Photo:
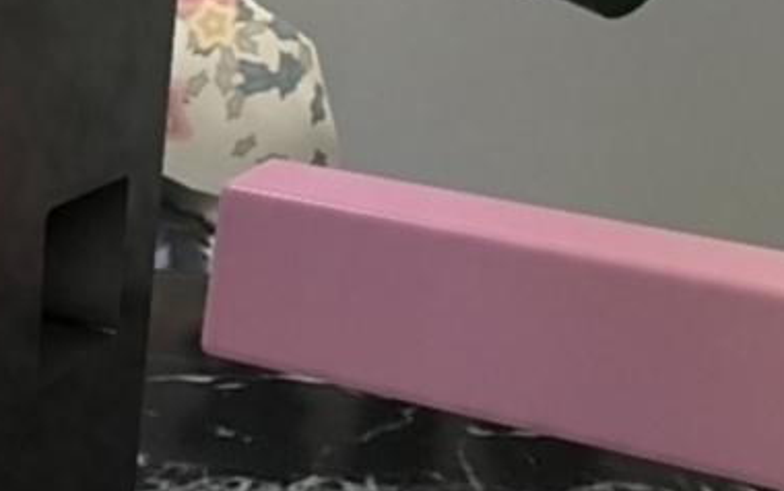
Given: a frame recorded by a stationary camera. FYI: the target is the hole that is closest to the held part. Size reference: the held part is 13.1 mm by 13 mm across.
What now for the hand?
Move the held part 4.7 mm down in the image and 1.0 mm away from the camera. Then guide it straight in.

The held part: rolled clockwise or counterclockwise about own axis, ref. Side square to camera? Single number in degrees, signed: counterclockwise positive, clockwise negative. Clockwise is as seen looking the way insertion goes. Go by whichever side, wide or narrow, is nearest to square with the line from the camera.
+16

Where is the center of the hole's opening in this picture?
[85, 278]

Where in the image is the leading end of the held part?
[234, 249]

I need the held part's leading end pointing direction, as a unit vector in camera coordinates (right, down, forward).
[-0.95, -0.20, 0.25]

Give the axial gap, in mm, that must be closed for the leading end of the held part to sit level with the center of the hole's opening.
12.1 mm

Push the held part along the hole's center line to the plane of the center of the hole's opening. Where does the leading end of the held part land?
[93, 221]

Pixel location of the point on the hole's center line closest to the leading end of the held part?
[225, 308]

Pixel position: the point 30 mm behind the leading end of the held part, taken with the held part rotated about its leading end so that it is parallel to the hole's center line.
[643, 330]
